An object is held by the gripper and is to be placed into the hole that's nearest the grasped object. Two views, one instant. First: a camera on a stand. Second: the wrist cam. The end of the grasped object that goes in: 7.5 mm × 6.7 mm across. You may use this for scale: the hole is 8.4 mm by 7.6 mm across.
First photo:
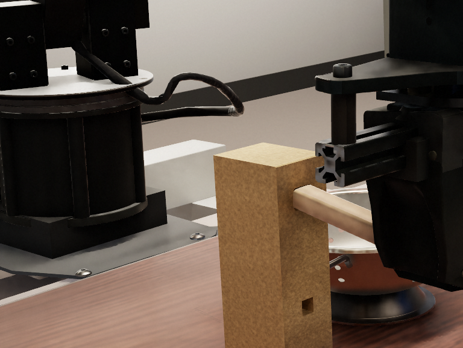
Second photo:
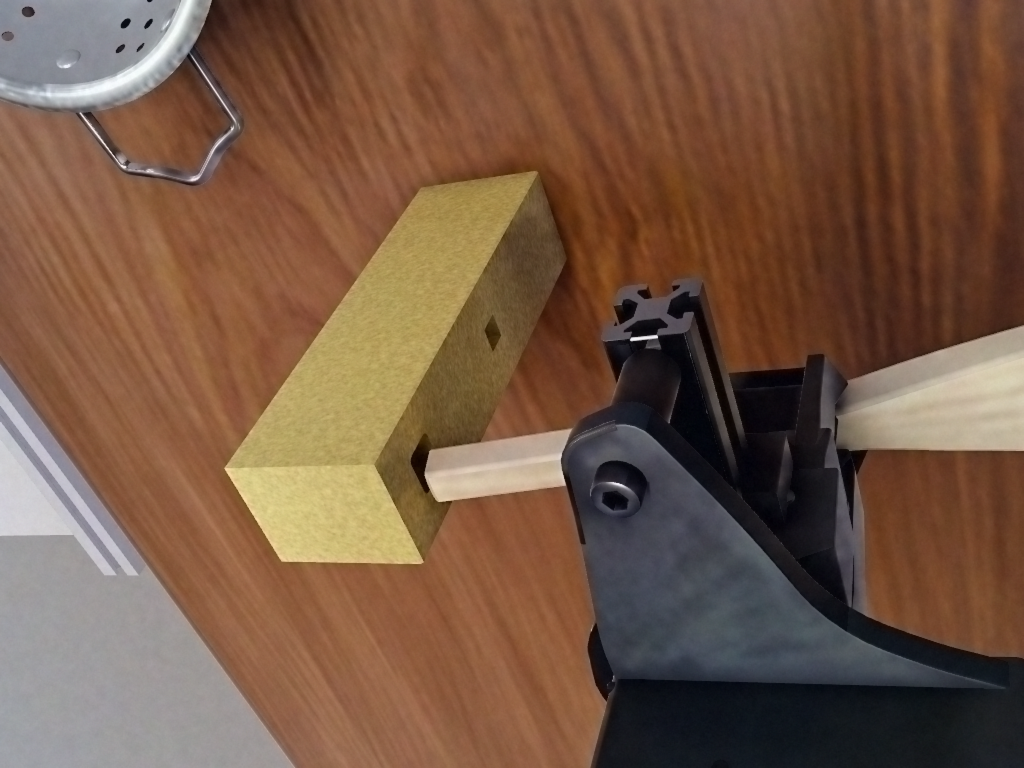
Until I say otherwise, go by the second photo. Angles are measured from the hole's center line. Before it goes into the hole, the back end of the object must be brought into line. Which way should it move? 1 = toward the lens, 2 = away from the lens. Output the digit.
1
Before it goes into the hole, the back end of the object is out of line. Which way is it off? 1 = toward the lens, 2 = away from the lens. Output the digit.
2
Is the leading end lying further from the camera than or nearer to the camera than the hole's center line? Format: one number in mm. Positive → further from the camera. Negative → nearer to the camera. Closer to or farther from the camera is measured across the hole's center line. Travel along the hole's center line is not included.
0.4
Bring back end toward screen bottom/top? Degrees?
Toward screen bottom, 6°
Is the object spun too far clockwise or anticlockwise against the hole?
anticlockwise
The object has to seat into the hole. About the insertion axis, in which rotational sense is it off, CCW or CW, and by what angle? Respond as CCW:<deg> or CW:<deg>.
CCW:5
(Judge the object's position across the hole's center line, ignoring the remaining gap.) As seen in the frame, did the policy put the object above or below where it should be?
Below
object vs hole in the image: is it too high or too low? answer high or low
low
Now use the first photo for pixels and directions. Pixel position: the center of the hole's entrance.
[302, 197]
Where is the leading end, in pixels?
[300, 195]
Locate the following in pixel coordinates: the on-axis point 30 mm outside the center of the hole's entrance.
[372, 212]
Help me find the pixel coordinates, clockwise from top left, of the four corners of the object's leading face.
[292, 189], [308, 182], [308, 201], [292, 207]
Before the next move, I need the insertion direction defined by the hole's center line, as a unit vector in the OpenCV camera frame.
[-0.67, -0.14, 0.73]
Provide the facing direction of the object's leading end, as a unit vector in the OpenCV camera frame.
[-0.67, -0.29, 0.69]
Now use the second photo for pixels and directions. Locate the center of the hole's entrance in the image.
[425, 463]
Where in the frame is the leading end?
[431, 476]
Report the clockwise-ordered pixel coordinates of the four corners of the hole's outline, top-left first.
[425, 430], [441, 466], [426, 496], [409, 460]
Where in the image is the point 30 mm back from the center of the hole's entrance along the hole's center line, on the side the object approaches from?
[587, 459]
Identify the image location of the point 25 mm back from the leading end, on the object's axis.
[569, 458]
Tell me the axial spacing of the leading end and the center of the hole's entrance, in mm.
0.8
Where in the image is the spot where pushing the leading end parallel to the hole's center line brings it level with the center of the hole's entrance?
[427, 476]
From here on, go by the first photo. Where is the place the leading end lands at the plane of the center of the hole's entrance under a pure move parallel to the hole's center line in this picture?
[298, 195]
